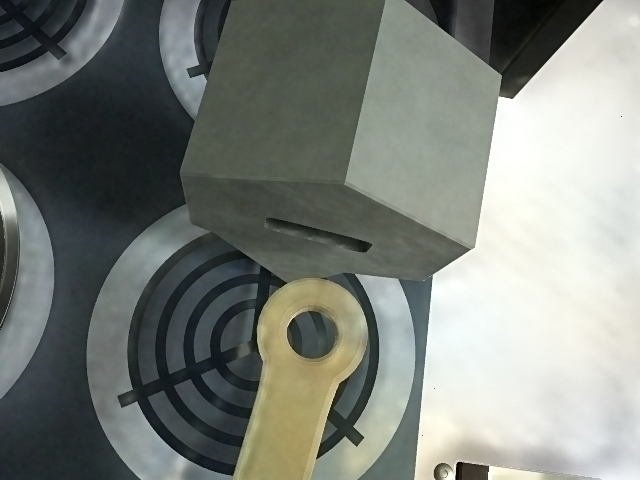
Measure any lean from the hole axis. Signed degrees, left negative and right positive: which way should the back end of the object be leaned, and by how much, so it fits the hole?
+4°
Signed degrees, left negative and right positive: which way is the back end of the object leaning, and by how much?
-4°
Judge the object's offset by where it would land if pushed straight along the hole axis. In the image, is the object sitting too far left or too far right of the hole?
Right
